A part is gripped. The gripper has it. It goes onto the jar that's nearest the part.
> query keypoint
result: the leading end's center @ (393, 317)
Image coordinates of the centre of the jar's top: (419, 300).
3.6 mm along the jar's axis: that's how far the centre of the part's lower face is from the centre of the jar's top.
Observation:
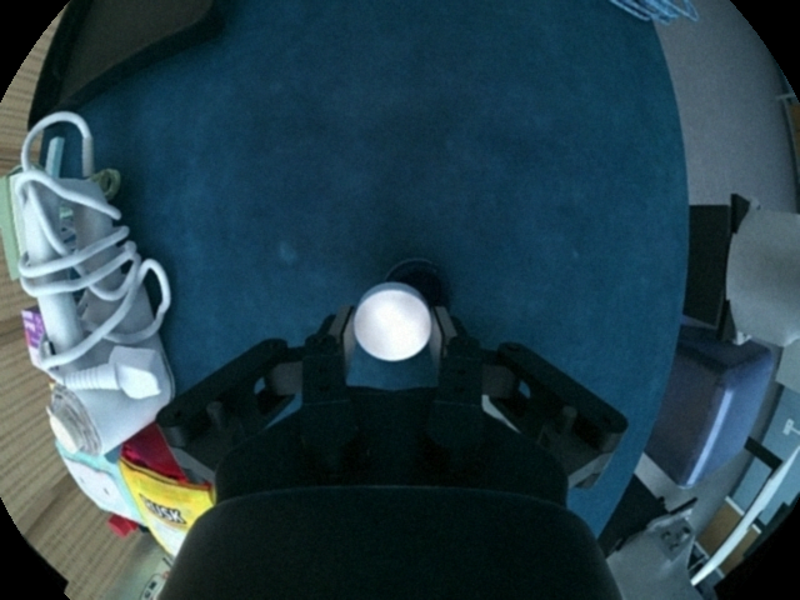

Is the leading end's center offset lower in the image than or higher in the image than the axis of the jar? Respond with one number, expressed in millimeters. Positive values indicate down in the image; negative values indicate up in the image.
8.8
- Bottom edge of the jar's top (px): (419, 332)
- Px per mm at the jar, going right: 1.8
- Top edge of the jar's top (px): (419, 267)

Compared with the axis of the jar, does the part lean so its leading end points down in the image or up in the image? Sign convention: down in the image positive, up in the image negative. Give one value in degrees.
-7
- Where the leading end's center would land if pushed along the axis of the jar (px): (392, 316)
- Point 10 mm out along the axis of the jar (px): (421, 304)
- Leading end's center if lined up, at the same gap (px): (420, 301)
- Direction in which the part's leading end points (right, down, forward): [-0.01, -0.33, 0.94]
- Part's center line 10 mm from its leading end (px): (392, 325)
